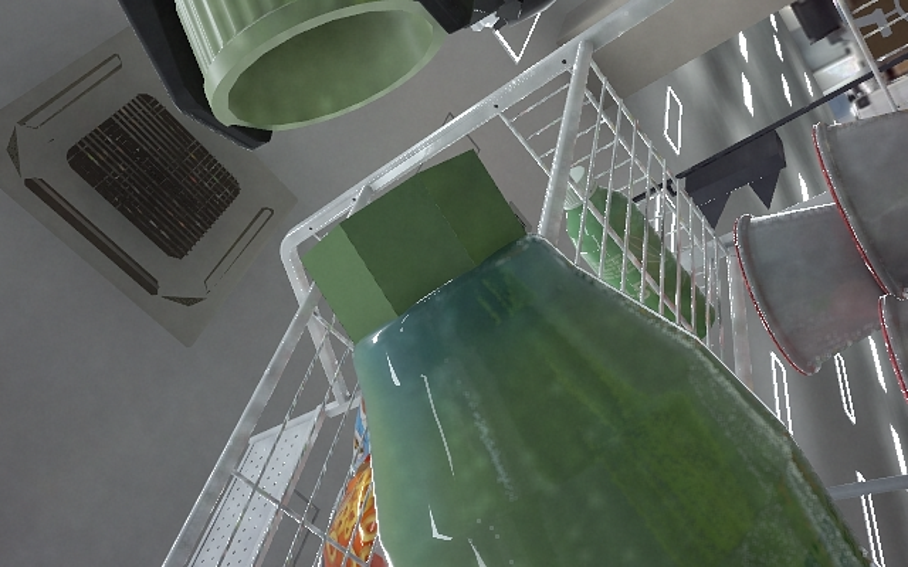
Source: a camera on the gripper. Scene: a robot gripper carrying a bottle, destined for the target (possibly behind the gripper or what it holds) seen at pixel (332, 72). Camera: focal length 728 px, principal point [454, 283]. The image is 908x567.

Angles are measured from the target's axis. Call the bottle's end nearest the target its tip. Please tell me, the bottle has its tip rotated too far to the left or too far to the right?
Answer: Too far to the left.

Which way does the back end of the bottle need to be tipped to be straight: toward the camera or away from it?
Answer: The back end needs to be tipped toward the camera.

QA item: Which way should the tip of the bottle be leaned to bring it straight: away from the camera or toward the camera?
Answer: The tip should be leaned 4° away from the camera.

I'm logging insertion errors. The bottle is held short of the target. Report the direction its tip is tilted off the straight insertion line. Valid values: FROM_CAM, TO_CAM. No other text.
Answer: TO_CAM
